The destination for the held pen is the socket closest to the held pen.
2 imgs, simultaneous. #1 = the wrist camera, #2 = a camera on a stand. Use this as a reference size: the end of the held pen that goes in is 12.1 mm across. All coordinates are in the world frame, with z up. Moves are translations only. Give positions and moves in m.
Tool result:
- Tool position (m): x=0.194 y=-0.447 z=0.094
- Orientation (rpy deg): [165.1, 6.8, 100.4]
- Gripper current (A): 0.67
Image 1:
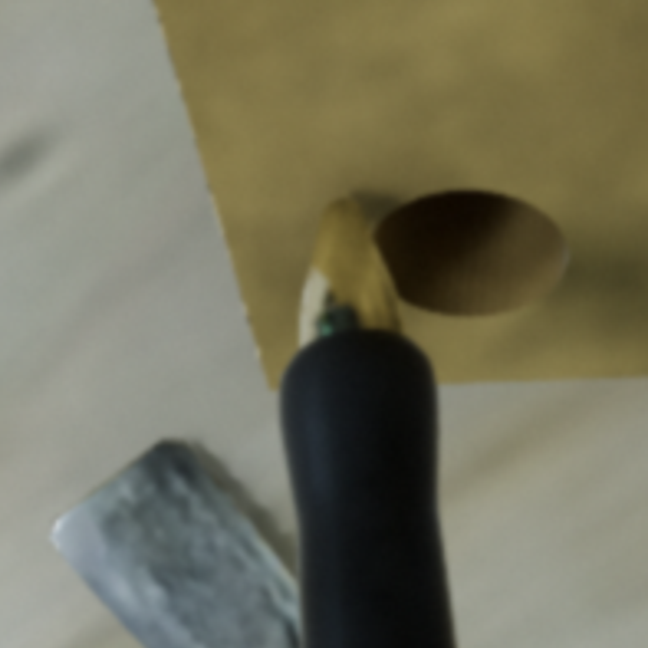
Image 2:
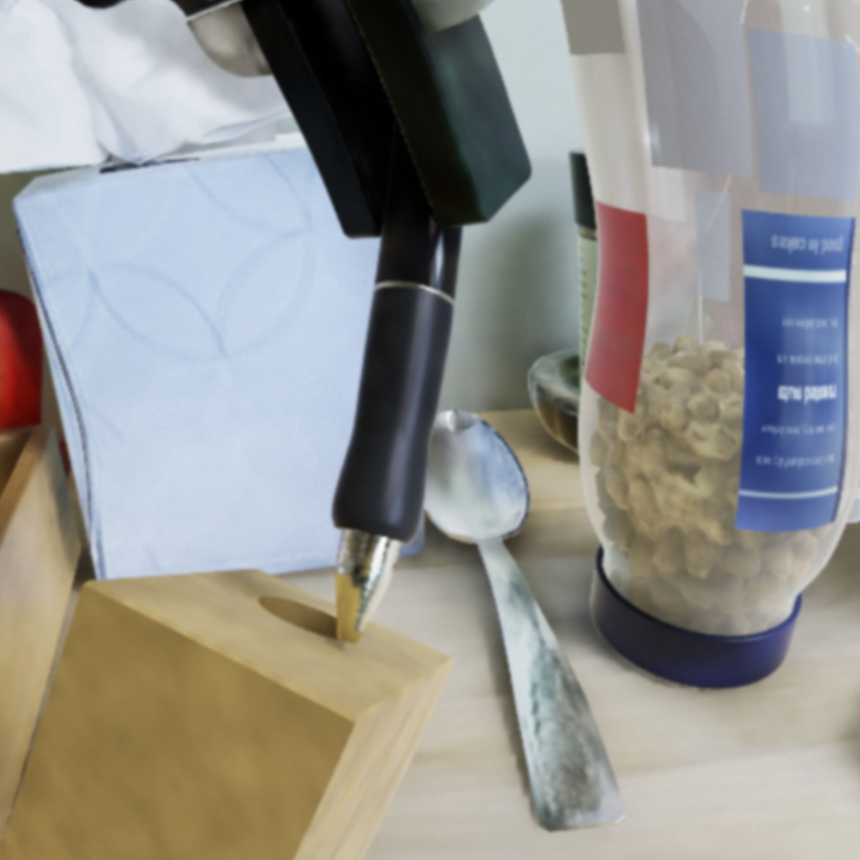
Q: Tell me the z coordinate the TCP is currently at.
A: 0.094
